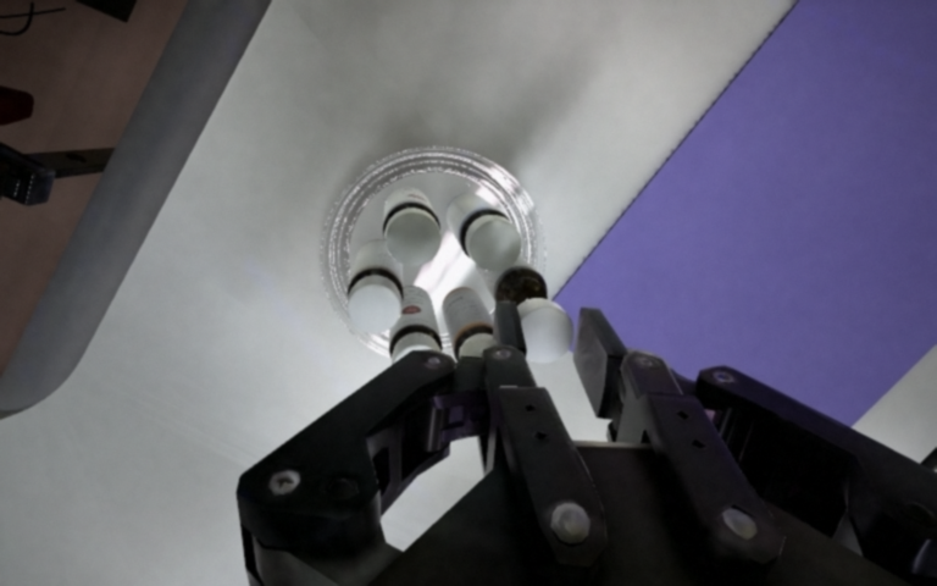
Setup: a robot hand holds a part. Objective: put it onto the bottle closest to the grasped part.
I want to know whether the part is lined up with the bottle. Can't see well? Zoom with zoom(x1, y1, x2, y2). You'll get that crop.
zoom(440, 250, 570, 380)
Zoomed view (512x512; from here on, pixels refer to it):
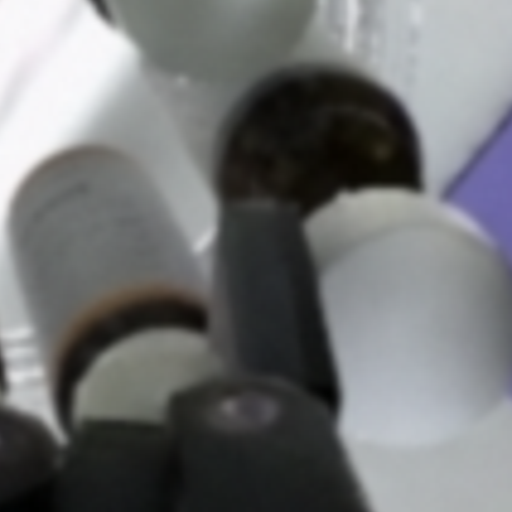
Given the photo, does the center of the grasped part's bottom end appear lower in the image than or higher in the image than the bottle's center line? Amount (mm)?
Higher, 0.6 mm
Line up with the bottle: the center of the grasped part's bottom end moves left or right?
Right
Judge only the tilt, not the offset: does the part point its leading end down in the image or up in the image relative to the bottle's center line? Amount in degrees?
Down, 5.7 deg
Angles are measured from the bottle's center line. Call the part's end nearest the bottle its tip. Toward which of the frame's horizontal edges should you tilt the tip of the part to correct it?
Toward the top edge
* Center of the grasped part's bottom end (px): (378, 292)
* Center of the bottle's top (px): (344, 201)
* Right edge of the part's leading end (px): (484, 287)
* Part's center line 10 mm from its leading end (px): (405, 324)
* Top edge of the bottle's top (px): (347, 120)
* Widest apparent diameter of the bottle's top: 167 px
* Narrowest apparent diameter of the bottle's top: 149 px
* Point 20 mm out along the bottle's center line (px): (397, 268)
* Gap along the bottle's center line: 27.0 mm
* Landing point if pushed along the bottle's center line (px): (308, 197)
